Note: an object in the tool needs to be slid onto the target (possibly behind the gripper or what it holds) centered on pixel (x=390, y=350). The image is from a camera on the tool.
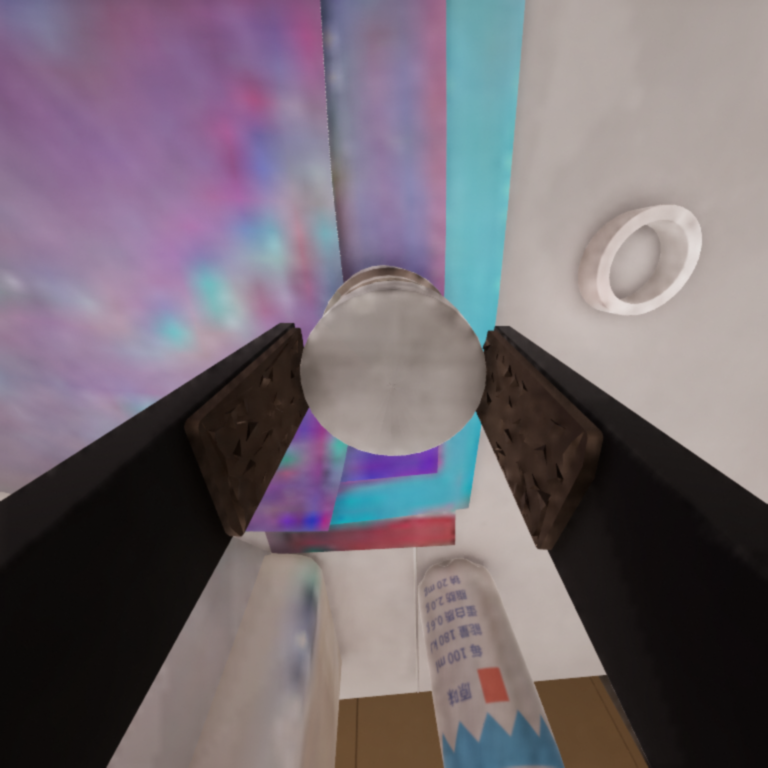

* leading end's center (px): (392,363)
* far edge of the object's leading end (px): (407,426)
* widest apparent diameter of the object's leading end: 159 px
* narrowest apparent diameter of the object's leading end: 146 px
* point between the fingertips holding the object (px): (392,369)
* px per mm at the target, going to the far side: 2.9
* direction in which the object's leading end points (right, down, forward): [0.04, -0.47, 0.88]
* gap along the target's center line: 6.7 mm
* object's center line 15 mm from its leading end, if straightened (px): (397,382)
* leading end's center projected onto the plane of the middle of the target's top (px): (391,356)
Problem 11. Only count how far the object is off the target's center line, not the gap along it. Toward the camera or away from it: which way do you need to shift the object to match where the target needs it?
Toward
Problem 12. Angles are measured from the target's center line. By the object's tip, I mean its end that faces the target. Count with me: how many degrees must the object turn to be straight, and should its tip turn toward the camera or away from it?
2.7 degrees, away from the camera.
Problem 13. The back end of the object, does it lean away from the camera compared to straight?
Yes
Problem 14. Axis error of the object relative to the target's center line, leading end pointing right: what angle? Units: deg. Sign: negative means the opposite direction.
6.1
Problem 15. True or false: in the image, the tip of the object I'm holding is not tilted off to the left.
True
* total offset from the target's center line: 2.2 mm
